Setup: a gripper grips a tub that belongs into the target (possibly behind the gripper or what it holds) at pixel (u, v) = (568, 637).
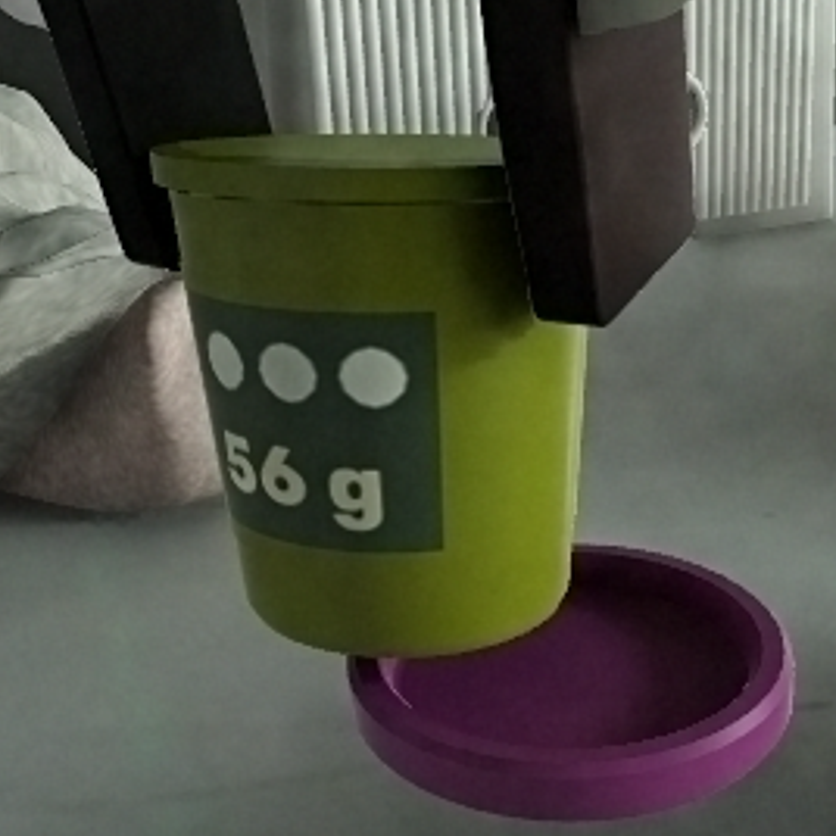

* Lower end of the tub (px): (409, 589)
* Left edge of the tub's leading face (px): (247, 591)
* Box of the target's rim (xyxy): [384, 555, 758, 743]
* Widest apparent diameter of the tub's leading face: 321 px
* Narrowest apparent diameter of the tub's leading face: 128 px
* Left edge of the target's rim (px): (379, 645)
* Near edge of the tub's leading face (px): (402, 661)
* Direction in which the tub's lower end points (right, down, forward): [-0.01, 0.94, 0.33]
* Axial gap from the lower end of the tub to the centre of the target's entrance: 3.7 mm
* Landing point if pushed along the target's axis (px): (411, 616)
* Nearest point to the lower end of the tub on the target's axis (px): (568, 608)
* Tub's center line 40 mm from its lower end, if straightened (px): (386, 245)

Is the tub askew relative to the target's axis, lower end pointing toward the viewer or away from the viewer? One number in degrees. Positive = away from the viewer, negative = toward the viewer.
-4

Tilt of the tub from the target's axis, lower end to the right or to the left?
Left

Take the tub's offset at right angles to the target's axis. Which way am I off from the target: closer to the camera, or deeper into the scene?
Deeper into the scene.

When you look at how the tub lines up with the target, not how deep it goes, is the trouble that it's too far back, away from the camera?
Yes

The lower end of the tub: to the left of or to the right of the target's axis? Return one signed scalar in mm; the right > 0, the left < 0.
-18.0
